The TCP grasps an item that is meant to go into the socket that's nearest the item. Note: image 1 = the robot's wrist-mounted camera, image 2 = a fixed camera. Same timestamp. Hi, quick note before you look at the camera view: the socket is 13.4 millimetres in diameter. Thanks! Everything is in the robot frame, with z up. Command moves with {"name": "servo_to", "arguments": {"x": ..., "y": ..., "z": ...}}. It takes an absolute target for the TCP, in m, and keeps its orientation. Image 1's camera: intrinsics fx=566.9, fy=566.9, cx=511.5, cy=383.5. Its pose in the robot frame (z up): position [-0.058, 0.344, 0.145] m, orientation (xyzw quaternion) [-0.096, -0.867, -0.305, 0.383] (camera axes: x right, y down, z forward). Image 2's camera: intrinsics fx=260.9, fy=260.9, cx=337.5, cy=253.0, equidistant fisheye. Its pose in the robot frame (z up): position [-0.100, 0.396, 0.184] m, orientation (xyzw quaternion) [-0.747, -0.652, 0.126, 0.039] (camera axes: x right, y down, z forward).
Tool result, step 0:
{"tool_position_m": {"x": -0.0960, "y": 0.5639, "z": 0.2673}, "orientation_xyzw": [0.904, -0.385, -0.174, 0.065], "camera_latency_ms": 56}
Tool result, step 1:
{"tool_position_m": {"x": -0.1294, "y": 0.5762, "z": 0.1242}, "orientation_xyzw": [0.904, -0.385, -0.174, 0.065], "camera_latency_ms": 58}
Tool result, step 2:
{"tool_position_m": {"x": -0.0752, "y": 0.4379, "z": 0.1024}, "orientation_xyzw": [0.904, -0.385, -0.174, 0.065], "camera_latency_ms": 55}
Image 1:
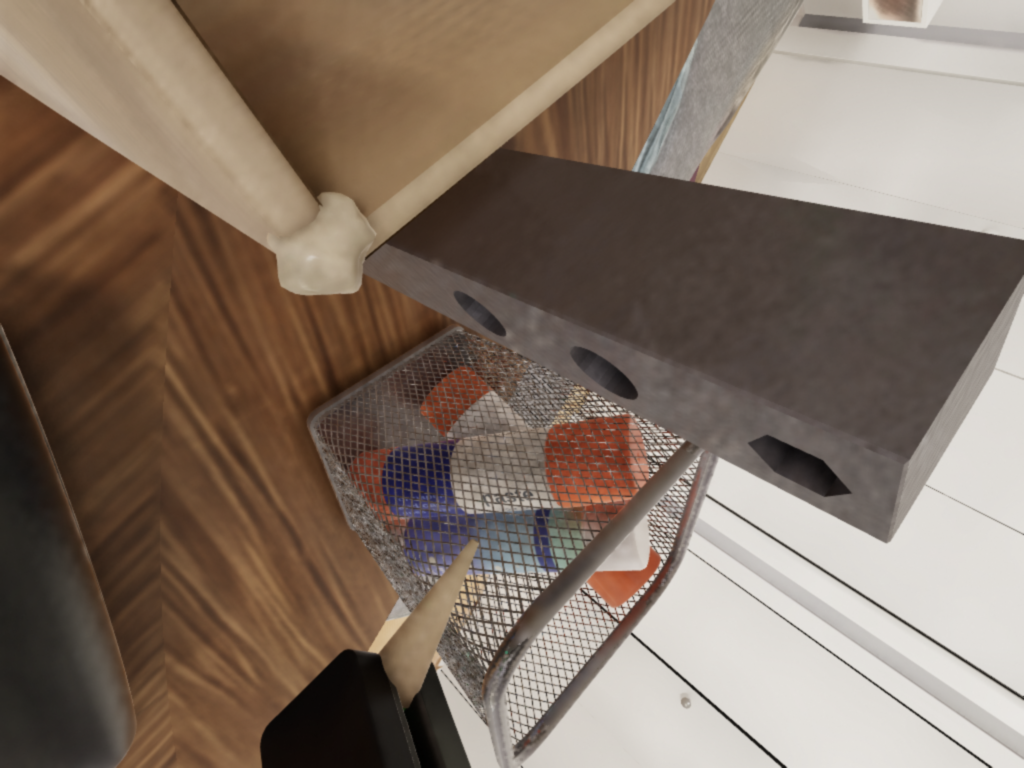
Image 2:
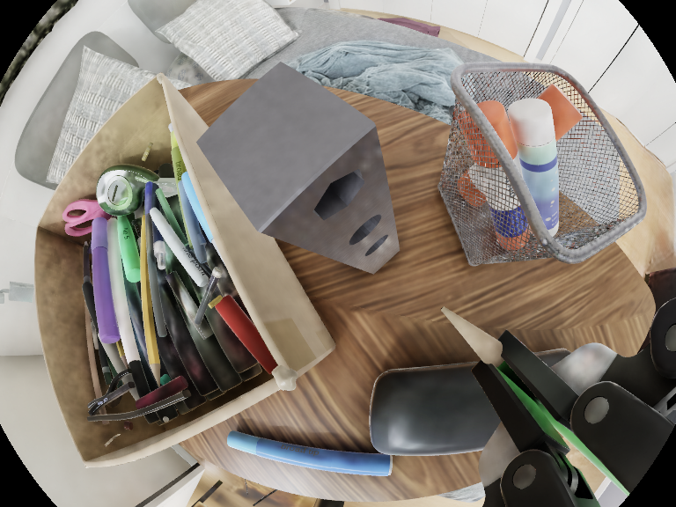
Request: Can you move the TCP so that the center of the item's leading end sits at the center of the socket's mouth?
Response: {"name": "servo_to", "arguments": {"x": -0.1024, "y": 0.4185, "z": 0.1030}}
